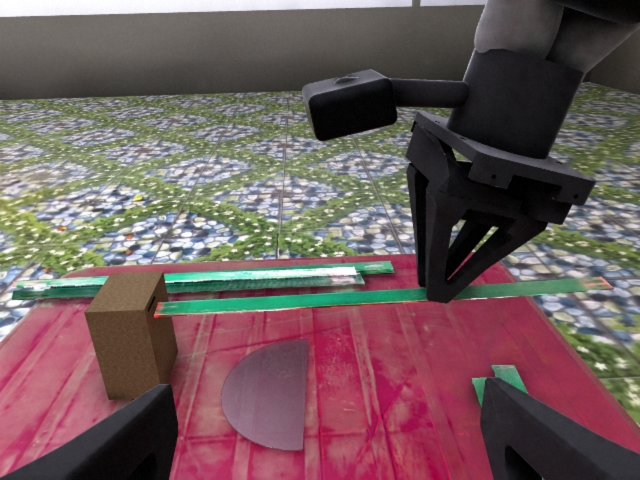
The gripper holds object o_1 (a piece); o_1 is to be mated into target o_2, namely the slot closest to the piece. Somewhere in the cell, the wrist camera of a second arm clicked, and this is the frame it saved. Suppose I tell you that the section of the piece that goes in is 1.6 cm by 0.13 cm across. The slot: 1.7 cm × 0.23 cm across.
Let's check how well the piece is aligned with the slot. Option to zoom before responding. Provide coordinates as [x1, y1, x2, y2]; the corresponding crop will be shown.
[130, 280, 230, 380]
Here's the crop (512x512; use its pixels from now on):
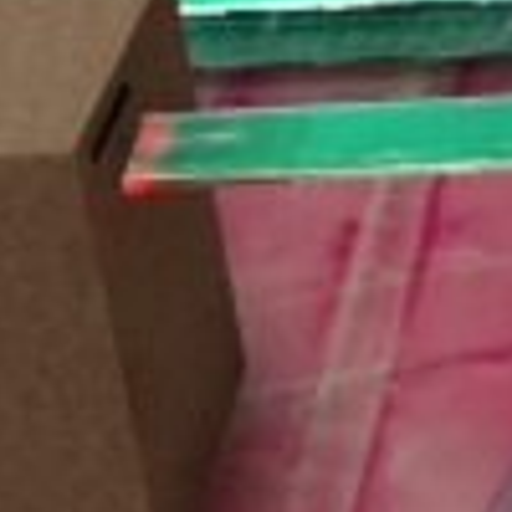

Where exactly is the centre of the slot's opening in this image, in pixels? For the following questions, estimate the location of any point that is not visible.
[110, 120]

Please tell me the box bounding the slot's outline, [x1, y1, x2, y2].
[89, 80, 130, 163]

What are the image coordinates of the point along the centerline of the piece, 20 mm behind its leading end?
[304, 142]

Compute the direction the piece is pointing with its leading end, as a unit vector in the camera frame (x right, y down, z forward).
[-0.99, 0.05, -0.10]

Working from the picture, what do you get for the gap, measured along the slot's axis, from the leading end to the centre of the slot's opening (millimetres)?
3

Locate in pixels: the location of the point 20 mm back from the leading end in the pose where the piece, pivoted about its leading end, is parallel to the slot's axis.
[302, 144]

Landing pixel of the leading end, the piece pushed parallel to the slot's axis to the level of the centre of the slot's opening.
[111, 153]

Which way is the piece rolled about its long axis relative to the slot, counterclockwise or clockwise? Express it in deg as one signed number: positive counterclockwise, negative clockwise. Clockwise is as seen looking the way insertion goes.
0
